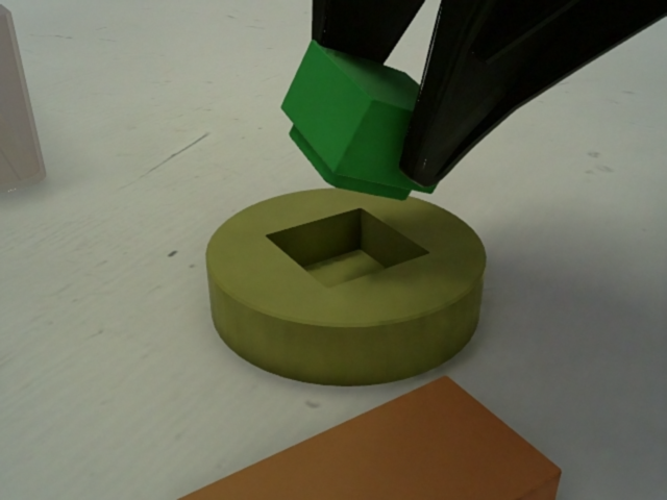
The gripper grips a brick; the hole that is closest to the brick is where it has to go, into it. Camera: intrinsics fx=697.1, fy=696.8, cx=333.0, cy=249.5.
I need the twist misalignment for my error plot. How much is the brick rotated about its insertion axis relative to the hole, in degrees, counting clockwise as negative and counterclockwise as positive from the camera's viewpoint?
-4°

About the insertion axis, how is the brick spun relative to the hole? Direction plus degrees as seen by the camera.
CW 4°

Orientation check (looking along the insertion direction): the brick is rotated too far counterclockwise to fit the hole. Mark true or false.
False

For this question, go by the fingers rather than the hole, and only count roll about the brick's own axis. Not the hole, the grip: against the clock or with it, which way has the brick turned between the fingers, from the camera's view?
with

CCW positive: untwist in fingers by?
+13°

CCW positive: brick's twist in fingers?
-13°

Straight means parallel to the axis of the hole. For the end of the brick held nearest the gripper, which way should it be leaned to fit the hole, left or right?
left
